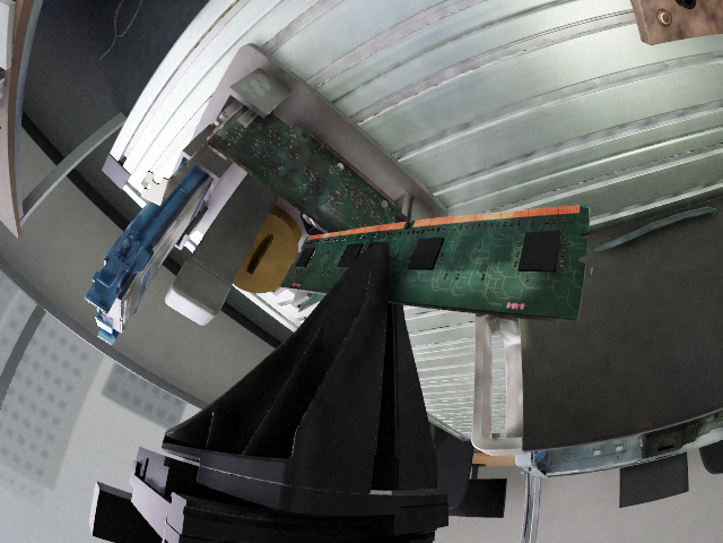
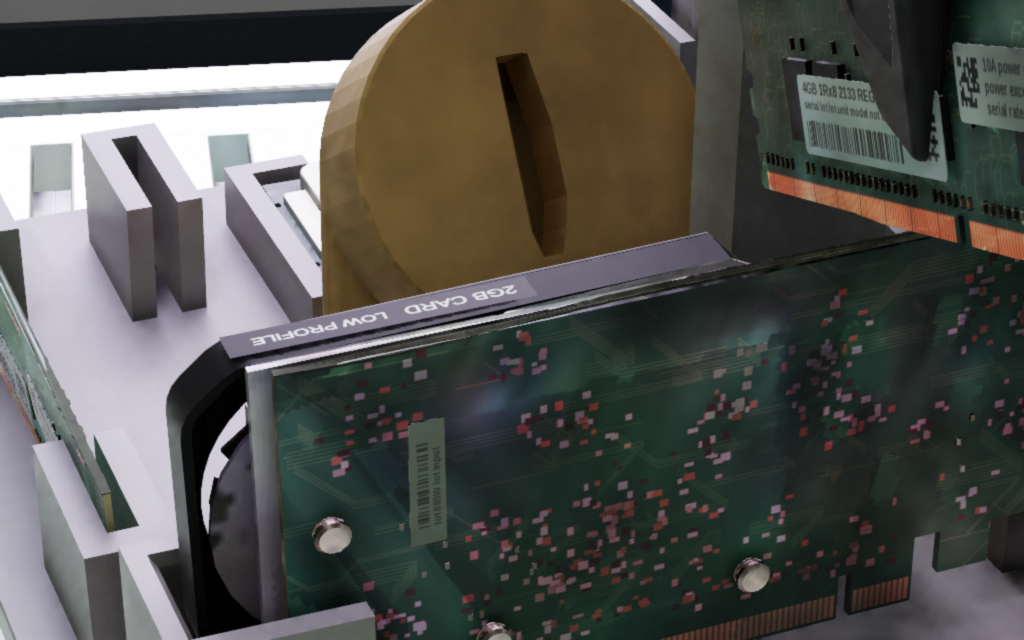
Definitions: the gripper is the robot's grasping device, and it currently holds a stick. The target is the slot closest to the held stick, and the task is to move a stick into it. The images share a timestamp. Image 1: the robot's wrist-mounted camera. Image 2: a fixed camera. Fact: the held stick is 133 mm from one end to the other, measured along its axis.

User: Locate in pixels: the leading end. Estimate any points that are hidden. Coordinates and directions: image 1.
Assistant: (294, 261)

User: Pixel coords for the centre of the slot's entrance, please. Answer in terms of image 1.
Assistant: (259, 252)

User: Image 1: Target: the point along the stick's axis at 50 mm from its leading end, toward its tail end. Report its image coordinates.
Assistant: (354, 260)

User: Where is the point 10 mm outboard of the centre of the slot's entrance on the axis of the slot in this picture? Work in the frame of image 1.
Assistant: (261, 253)

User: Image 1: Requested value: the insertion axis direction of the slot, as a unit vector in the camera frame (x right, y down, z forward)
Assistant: [-0.46, -0.09, 0.88]

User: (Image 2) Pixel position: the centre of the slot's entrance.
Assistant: (537, 154)

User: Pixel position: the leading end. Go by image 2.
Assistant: (751, 79)

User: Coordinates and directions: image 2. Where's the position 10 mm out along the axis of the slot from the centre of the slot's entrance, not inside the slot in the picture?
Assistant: (557, 146)

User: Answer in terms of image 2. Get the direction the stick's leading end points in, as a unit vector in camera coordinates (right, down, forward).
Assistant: [-0.23, -0.13, 0.96]

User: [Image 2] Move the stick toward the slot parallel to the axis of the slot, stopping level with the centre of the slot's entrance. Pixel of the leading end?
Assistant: (521, 161)

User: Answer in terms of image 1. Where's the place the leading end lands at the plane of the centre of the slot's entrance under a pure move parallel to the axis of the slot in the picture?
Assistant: (263, 254)

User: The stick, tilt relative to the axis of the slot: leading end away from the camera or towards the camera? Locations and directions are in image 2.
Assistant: away

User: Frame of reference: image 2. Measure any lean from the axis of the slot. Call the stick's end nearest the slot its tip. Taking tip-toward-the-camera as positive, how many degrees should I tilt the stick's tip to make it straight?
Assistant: 9 degrees

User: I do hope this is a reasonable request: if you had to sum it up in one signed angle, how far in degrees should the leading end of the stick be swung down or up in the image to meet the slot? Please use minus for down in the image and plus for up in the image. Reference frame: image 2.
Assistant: -9°

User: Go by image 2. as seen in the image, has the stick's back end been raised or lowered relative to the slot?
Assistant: it's been lowered.

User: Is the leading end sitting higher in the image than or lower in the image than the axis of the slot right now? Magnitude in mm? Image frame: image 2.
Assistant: lower, 0.3 mm

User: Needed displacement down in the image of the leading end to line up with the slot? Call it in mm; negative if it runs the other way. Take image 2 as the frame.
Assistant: -0.3

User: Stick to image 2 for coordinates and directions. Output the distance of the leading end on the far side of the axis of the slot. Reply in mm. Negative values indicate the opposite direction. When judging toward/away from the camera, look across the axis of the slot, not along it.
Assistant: -3.2

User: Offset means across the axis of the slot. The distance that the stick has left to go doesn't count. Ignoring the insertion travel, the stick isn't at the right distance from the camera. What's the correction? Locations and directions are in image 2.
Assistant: Move it farther from the camera.
